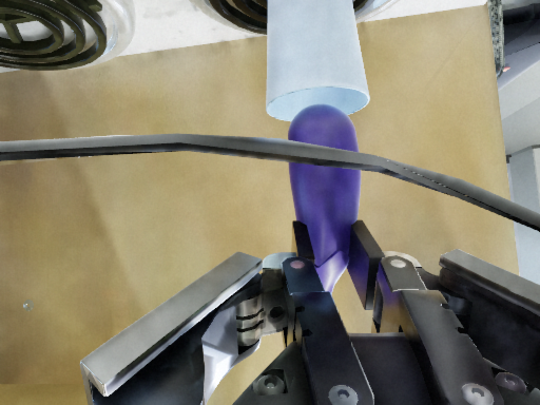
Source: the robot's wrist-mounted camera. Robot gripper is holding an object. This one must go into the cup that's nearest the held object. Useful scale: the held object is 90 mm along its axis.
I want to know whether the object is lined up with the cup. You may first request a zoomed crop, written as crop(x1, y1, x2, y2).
crop(140, 0, 450, 310)
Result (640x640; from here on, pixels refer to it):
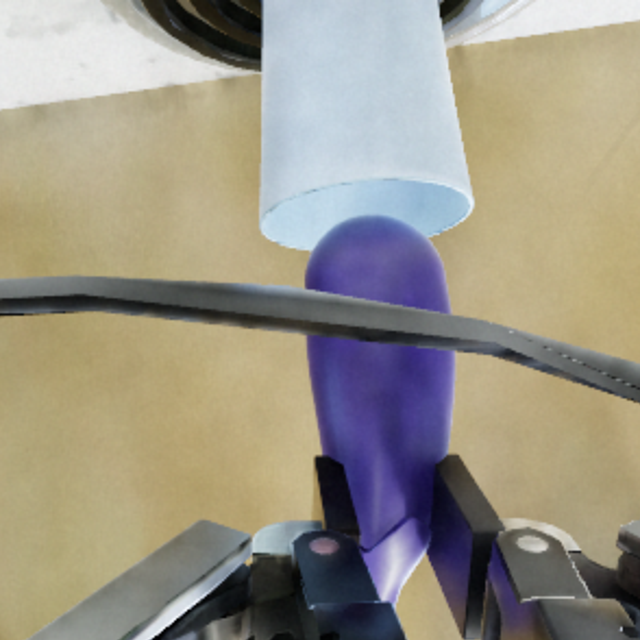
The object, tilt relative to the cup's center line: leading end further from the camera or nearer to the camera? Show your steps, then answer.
If it were straight, the object would be seen about 71° from end-on
It's seen about 75° from end-on
Its rear end leans 75 - 71 = 4° further from the camera, so its leading end points nearer to the camera
Answer: Nearer
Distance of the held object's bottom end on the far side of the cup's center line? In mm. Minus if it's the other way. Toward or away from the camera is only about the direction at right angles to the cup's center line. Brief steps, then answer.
Leading end at (368, 215), cup at (365, 219)
Gap along the axis ≈ 2.6 mm
Pushed straight in, it lands at (367, 204)
Its miss has a component of 15.2 px nearer to the camera
Scale that way ≈ 1.5 px/mm
Offset = 15.2 / 1.5 = 10.1 mm
Answer: -10.1
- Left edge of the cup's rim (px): (264, 230)
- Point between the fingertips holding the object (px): (382, 488)
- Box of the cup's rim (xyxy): [265, 181, 469, 250]
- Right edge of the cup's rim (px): (469, 208)
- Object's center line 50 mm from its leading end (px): (384, 446)
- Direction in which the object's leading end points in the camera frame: [-0.07, -1.00, 0.03]
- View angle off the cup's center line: 72°
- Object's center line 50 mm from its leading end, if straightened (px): (385, 446)
